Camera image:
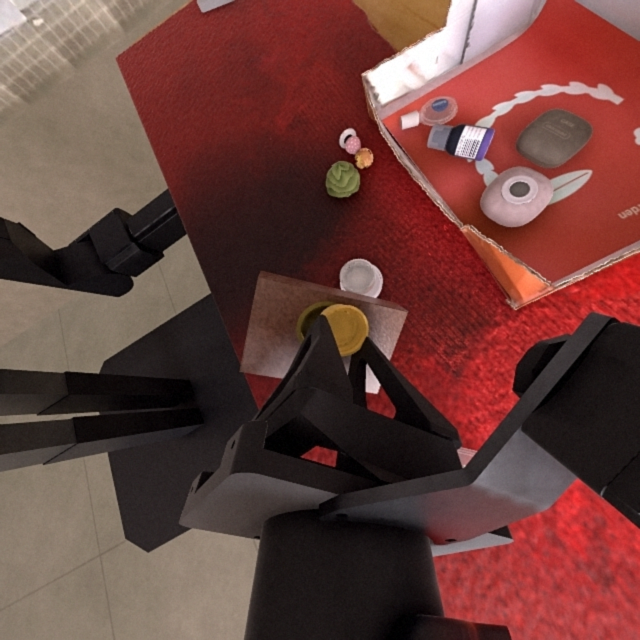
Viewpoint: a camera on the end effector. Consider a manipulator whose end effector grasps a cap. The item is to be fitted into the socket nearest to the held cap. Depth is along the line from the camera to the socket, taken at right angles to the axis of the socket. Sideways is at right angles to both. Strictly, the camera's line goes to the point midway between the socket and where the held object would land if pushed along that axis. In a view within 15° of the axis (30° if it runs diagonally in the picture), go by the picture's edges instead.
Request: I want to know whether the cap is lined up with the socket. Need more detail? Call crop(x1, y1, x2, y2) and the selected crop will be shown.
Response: crop(250, 260, 390, 400)
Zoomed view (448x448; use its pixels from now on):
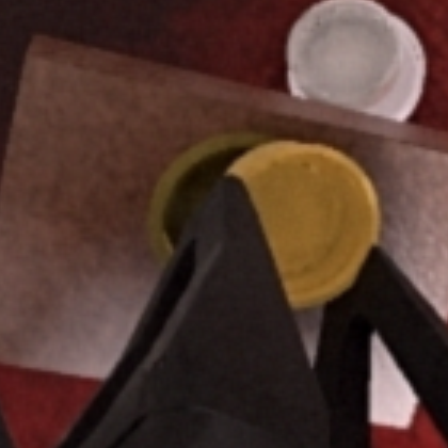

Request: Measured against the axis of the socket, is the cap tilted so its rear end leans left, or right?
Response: Right

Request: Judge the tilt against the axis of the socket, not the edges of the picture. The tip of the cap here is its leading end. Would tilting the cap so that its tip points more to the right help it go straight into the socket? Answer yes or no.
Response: yes

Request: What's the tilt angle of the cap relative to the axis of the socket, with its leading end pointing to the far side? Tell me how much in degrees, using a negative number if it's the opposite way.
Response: 4

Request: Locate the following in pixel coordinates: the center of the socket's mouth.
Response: [240, 221]

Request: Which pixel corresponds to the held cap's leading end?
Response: [280, 213]

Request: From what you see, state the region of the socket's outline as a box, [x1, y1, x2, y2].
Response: [163, 147, 315, 291]

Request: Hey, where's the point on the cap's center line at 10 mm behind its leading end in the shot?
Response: [296, 224]

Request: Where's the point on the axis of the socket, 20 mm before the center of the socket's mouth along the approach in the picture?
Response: [255, 259]

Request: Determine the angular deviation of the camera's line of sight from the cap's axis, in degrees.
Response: 22

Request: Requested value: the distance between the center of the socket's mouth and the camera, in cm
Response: 18.6 cm

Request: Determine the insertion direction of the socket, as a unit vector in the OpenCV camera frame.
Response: [-0.13, -0.32, 0.94]

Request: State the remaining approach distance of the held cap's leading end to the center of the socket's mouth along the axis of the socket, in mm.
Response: 5 mm

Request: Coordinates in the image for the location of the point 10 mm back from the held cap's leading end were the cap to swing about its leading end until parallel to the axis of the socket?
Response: [290, 231]

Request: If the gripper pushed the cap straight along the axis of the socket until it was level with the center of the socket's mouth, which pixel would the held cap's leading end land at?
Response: [275, 204]
